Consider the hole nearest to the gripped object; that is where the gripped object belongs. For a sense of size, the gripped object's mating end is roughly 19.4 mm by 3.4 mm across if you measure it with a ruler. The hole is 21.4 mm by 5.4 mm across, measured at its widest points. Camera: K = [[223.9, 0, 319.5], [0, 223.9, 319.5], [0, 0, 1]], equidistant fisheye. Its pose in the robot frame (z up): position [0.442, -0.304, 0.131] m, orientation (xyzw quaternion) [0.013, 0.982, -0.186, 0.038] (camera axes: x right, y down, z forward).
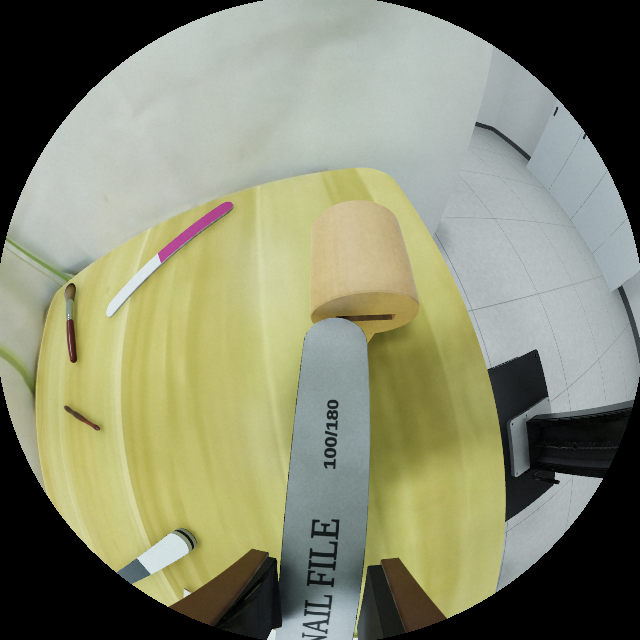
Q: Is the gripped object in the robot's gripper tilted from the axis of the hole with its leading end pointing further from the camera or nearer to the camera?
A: further
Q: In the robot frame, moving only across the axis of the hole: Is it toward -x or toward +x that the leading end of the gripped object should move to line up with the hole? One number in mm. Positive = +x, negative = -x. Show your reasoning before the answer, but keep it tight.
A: Move to the right ≈ 10.2 mm, along [-1.00, 0.00, 0.07]
Move further from the camera ≈ 5.7 mm, along [-0.07, 0.00, -1.00]
x: 10.2 × -1.0 + 5.7 × -0.07 = -10.6 mm
So: -10.6
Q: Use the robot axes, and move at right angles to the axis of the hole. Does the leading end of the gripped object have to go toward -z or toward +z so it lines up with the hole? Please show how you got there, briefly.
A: Move to the right ≈ 10.2 mm, along [-1.00, 0.00, 0.07]
Move further from the camera ≈ 5.7 mm, along [-0.07, 0.00, -1.00]
z: 10.2 × 0.07 + 5.7 × -1.0 = -5.0 mm
So: -z
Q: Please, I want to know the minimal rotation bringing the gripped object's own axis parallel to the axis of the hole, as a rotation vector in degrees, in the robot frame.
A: [-16, 0, 3]
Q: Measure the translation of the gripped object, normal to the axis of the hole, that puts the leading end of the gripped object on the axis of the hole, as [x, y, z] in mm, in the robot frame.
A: [-10.6, 0.0, -5.0]
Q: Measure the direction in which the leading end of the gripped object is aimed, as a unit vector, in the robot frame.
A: [-0.05, -0.96, -0.28]
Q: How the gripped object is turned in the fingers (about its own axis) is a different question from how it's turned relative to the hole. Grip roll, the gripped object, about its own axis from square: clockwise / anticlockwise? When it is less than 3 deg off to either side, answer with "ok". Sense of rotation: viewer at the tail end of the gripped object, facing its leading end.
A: ok
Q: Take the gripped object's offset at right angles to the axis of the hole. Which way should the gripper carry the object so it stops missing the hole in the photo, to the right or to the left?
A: It should carry it to the right.
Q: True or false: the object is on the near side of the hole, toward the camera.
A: True
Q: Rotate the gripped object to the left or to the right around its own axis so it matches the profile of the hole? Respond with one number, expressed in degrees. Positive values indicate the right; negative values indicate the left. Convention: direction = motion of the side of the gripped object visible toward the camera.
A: -1
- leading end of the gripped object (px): (336, 320)
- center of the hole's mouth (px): (365, 318)
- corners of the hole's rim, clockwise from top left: (335, 316), (396, 313), (392, 319), (335, 322)
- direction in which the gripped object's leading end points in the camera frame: [0.07, -0.79, 0.61]
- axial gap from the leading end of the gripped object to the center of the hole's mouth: 2.4 mm
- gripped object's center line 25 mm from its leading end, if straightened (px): (338, 397)
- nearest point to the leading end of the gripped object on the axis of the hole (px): (366, 324)
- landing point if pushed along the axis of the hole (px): (335, 313)
